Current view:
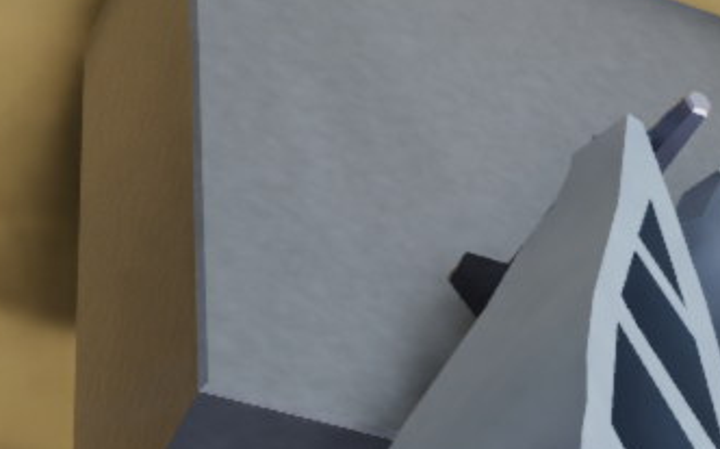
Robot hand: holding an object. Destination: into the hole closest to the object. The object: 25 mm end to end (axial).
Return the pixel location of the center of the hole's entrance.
[496, 291]
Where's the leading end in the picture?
[527, 308]
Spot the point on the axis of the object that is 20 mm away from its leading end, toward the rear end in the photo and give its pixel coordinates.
[660, 139]
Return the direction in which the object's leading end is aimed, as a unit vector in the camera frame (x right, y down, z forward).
[-0.47, 0.60, 0.65]
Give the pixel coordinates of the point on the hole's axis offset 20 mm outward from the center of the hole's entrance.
[621, 93]
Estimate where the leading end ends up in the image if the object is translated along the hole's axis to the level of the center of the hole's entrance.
[513, 331]
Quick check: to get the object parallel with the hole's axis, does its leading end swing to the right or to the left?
Right
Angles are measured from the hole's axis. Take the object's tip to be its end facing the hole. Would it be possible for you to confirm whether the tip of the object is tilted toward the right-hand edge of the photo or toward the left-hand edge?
It is tilted toward the left-hand edge.
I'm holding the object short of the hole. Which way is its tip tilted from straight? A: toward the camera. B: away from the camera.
B
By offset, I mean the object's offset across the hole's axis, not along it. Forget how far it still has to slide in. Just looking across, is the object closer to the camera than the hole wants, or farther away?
closer
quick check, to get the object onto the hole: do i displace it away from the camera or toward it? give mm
away from the camera, 3.0 mm
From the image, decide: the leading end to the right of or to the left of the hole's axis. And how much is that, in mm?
Right, 2.6 mm
